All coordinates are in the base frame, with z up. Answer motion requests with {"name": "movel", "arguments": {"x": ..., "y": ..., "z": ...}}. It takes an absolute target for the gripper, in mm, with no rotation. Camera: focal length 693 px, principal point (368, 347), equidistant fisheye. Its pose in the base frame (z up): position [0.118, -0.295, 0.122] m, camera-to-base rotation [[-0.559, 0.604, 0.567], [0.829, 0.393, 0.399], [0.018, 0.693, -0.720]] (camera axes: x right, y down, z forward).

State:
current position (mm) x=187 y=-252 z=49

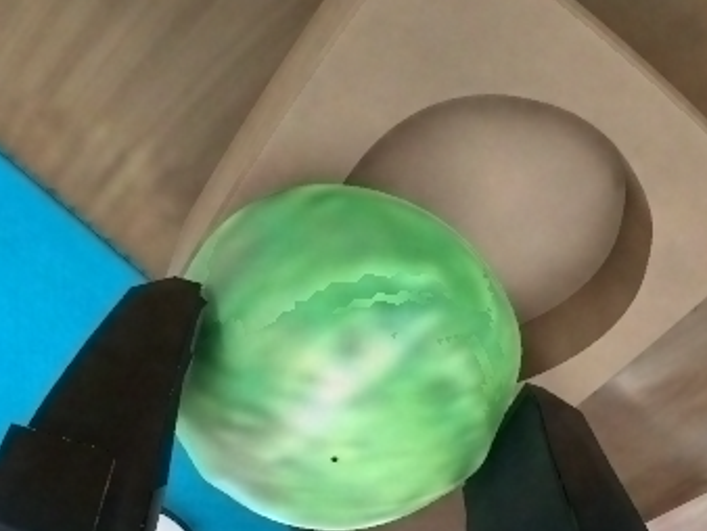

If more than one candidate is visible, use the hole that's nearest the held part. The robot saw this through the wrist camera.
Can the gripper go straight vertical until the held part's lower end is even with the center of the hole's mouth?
{"name": "movel", "arguments": {"x": 187, "y": -252, "z": 38}}
